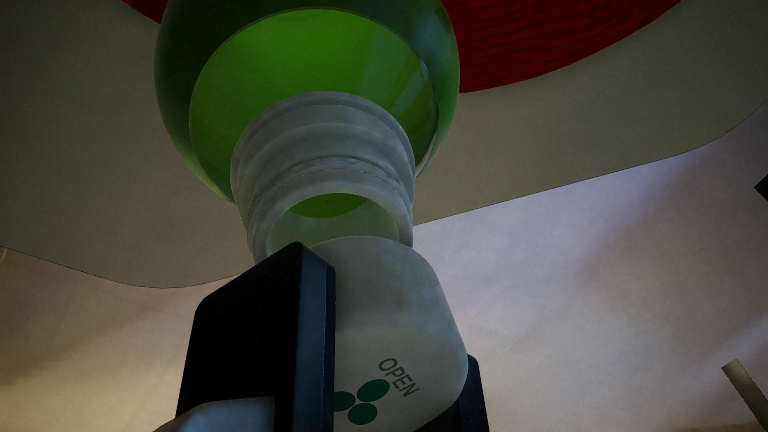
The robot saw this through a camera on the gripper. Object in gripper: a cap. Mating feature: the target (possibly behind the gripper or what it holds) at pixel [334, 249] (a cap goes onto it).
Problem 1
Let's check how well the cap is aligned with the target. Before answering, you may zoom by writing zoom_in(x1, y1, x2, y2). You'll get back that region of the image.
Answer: zoom_in(140, 82, 490, 432)
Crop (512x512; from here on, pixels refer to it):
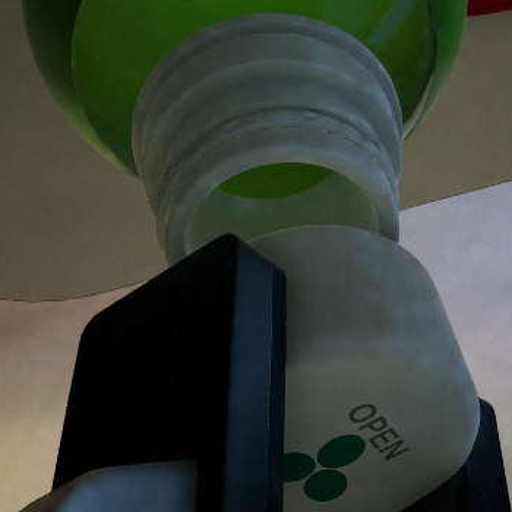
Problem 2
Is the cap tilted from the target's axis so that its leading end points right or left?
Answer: left
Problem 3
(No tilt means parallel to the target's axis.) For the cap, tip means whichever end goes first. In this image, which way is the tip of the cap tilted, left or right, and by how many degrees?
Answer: Left, 4 degrees
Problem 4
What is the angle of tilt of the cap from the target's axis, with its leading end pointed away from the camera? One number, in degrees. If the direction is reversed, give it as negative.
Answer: -1
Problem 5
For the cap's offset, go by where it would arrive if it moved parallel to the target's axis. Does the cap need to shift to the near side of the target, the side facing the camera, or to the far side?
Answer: near
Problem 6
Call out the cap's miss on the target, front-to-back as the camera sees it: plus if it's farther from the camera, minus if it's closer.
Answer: +9.0 mm
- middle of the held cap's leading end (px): (302, 328)
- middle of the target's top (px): (284, 244)
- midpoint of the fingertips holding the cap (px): (300, 361)
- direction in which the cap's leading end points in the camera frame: [-0.21, -0.60, 0.77]
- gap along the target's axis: 3.6 mm
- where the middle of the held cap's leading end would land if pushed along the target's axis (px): (299, 306)
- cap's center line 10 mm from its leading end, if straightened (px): (312, 397)
